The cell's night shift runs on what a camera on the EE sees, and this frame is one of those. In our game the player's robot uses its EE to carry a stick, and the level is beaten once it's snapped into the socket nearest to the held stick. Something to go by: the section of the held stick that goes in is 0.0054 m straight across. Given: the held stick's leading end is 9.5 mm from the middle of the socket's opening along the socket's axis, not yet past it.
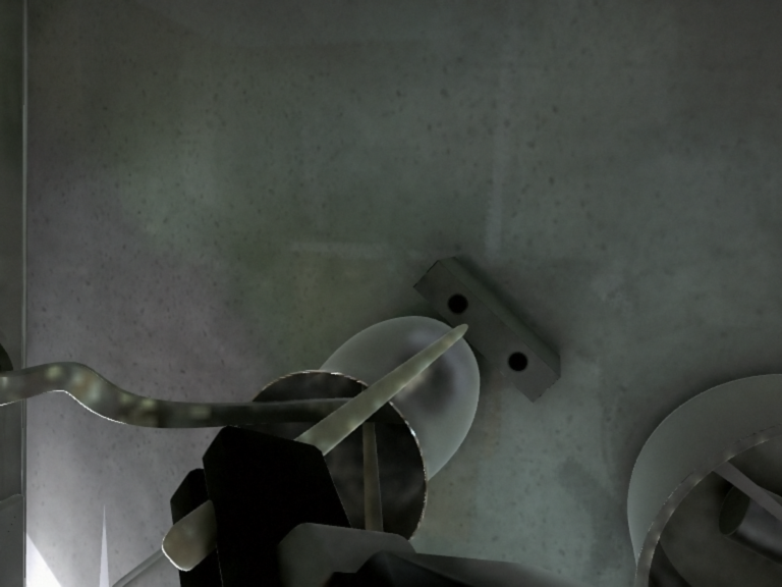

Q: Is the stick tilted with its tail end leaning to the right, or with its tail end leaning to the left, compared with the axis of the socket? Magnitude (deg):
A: left, 2°
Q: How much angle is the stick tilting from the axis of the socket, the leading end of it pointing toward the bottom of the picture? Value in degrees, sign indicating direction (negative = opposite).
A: 1
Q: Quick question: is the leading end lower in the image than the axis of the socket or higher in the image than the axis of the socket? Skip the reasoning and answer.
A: lower
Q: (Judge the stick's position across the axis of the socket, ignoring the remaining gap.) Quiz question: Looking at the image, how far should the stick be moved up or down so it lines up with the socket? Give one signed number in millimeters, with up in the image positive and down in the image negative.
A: +10 mm
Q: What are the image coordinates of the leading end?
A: [466, 326]
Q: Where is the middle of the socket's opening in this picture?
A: [457, 304]
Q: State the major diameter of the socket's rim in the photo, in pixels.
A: 18 px
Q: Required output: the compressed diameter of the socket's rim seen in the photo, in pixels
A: 18 px
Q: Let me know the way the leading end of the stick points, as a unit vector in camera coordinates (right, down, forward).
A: [0.30, -0.09, 0.95]
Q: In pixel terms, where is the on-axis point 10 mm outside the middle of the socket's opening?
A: [454, 306]
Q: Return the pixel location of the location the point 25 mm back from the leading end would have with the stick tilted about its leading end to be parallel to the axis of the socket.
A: [458, 334]
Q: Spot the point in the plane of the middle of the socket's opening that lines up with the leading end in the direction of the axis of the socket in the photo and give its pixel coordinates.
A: [468, 323]
